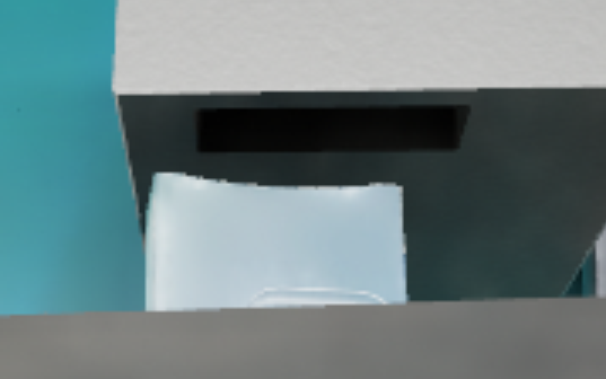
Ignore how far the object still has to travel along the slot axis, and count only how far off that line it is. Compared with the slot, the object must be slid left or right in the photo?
Right
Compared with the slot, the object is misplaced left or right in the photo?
Left
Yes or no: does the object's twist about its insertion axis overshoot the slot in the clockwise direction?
Yes
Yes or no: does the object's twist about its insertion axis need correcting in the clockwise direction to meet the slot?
No
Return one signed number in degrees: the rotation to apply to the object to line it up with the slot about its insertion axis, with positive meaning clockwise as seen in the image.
-10
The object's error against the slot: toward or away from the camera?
Toward
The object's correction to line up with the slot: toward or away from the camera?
Away
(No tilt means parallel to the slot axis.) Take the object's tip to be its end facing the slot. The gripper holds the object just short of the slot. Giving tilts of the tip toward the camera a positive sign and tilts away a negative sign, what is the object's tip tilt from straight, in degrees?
-8°
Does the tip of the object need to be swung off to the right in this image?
Yes.
